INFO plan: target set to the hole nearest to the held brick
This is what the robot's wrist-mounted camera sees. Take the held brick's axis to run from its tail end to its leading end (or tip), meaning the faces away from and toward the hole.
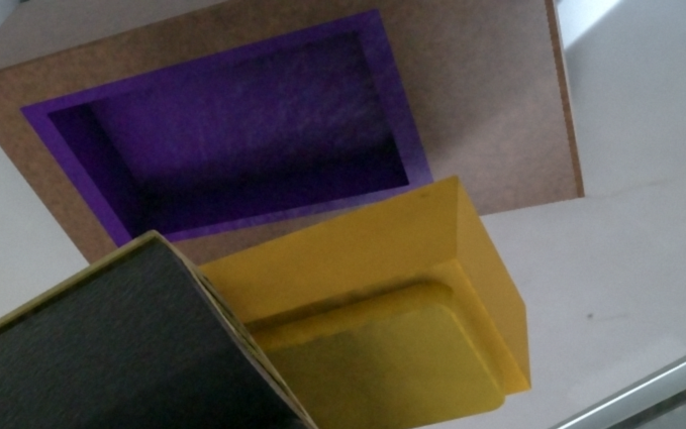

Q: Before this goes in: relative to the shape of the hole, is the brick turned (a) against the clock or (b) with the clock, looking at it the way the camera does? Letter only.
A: a
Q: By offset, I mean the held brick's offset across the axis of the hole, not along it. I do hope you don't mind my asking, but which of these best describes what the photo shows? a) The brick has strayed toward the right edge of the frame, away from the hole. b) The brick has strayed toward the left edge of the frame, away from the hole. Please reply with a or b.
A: a
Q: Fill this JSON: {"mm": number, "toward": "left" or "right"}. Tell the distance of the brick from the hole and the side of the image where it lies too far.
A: {"mm": 25.8, "toward": "right"}
